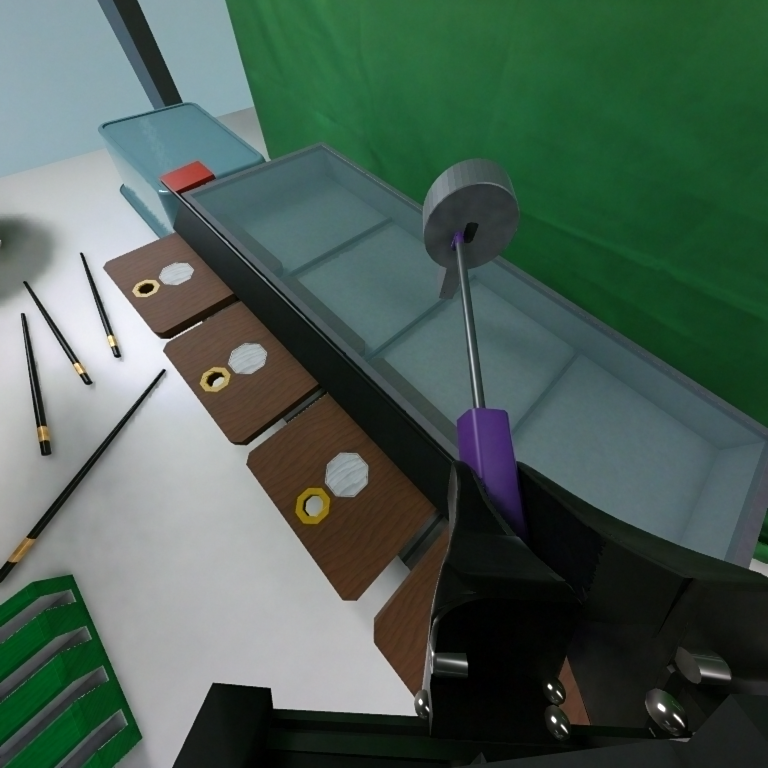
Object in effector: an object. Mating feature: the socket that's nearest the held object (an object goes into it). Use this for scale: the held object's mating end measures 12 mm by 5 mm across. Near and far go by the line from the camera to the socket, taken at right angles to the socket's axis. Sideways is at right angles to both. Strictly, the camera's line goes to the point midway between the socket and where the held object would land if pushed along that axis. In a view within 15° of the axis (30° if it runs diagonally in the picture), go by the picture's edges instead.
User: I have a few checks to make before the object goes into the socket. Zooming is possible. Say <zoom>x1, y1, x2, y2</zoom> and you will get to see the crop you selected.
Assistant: <zoom>400, 210, 500, 310</zoom>
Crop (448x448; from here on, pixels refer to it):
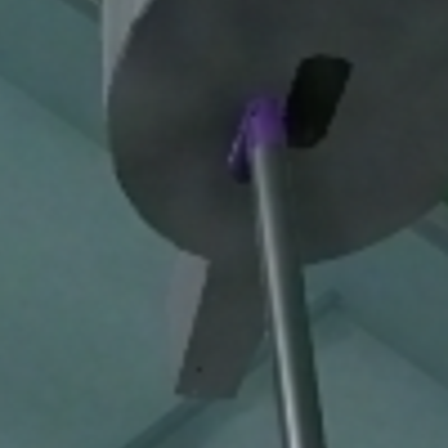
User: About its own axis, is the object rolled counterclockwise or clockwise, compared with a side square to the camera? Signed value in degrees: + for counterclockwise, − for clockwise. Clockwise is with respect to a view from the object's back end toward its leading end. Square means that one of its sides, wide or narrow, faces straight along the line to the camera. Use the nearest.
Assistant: -26
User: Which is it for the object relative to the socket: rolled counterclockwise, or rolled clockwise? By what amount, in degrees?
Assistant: clockwise, 3°
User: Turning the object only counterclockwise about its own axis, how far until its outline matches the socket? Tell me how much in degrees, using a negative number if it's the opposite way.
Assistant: 3
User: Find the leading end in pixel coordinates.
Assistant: [254, 131]
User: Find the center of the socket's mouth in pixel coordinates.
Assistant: [312, 103]
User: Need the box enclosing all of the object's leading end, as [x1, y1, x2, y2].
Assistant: [229, 93, 281, 166]
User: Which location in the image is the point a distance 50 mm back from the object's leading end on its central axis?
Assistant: [282, 379]
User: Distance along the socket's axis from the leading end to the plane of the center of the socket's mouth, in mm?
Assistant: 6 mm
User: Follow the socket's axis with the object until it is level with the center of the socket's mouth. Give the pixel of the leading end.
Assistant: [250, 104]
